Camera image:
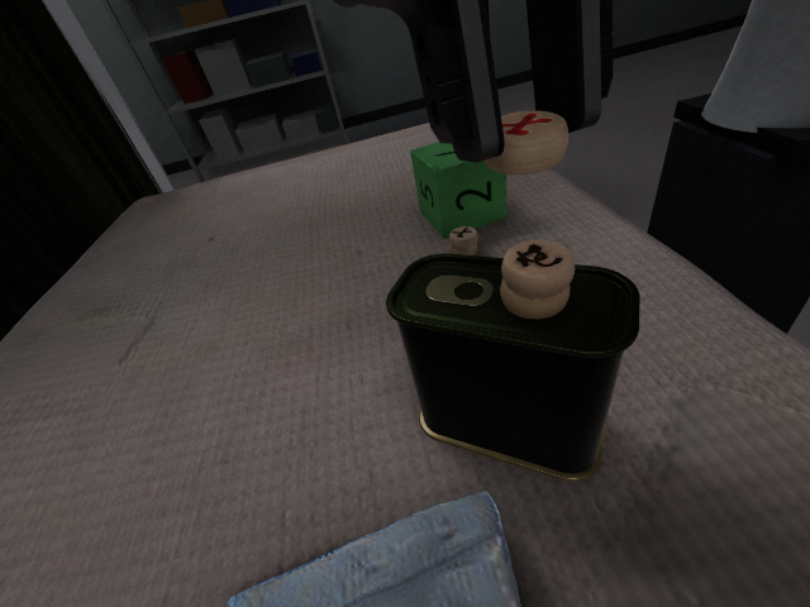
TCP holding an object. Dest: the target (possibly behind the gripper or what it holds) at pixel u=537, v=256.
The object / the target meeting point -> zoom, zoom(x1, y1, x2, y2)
zoom(420, 90, 690, 360)
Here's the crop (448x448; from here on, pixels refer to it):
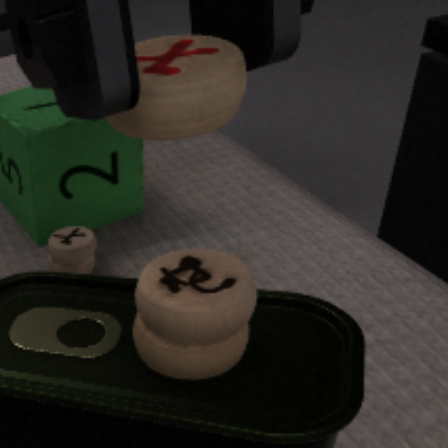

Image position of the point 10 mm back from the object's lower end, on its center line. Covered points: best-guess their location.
[172, 58]

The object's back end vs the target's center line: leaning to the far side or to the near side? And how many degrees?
Near side, 4 deg

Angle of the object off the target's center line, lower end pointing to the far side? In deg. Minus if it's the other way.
4

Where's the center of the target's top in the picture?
[195, 275]

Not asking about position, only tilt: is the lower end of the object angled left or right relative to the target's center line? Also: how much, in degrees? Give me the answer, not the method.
Left, 2 deg

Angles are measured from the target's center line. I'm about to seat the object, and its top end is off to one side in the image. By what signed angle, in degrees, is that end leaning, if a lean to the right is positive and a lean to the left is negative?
2°

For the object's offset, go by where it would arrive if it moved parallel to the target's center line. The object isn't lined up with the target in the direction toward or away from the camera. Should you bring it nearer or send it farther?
Nearer

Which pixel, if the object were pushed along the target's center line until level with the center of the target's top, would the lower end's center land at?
[169, 266]
